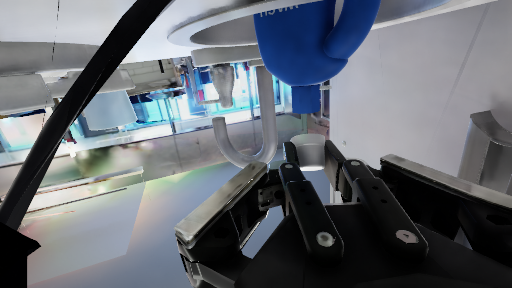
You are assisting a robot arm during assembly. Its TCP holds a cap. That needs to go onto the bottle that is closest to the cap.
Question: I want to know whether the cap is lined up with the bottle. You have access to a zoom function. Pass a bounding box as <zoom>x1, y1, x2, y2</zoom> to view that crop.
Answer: <zoom>240, 80, 350, 190</zoom>
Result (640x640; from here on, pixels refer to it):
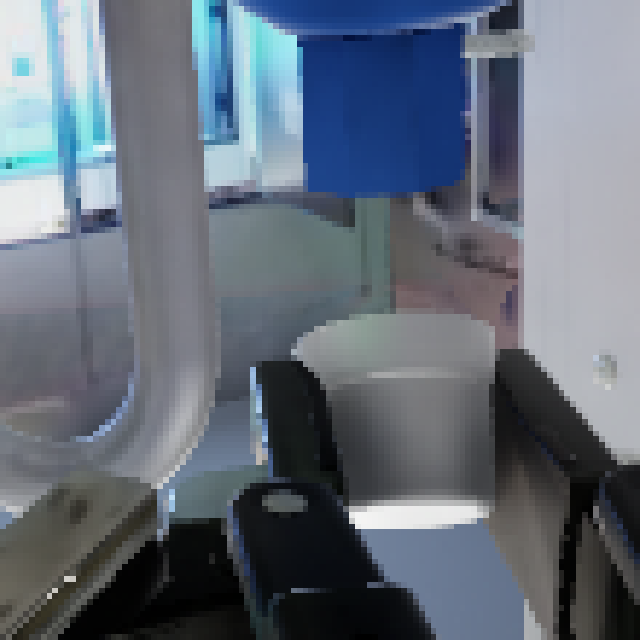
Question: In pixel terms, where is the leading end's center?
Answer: (391, 341)
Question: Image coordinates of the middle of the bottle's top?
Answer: (383, 177)
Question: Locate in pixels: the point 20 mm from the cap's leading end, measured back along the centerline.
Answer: (404, 493)
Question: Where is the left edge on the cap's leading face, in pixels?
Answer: (292, 349)
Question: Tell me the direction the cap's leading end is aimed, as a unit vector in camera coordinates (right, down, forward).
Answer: [-0.02, -0.96, 0.27]
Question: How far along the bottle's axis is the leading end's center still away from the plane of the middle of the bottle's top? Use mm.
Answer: 22 mm
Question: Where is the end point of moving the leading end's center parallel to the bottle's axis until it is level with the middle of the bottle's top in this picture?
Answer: (385, 177)
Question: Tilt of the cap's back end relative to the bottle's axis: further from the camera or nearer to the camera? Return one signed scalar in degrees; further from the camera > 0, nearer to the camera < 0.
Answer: -36
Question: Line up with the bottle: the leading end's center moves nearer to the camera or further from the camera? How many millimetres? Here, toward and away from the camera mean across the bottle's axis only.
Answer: Hard to tell from this view: probably between 9 mm nearer and 5 mm further. I'd look again from closer, or from another side.
